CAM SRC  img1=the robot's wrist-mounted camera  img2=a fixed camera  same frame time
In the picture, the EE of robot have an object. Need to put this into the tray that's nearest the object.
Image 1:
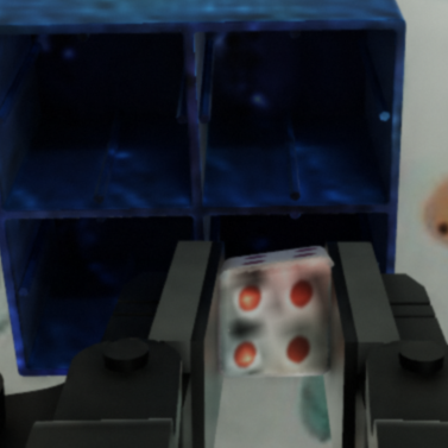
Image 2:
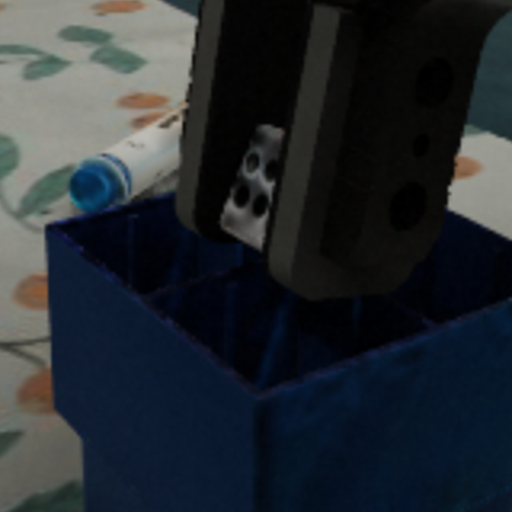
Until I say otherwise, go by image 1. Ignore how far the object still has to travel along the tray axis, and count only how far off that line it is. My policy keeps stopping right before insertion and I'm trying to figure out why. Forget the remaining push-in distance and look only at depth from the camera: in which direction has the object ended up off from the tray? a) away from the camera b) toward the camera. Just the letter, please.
b

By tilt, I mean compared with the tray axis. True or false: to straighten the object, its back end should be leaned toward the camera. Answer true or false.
false

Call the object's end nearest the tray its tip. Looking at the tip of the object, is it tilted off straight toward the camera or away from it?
Away
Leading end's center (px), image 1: (275, 300)
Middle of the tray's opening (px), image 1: (295, 292)
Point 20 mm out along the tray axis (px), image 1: (302, 372)
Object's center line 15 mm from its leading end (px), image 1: (275, 316)
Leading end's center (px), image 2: (288, 256)
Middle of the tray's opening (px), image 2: (284, 312)
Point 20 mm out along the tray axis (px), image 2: (289, 181)
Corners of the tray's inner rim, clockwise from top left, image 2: (144, 298), (303, 250), (431, 327), (261, 390)
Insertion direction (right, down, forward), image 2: [-0.02, 0.93, 0.36]
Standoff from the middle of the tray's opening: 6 mm
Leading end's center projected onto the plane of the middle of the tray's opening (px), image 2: (287, 297)
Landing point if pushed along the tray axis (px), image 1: (273, 277)

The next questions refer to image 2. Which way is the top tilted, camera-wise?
Away from the camera.

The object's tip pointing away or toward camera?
toward
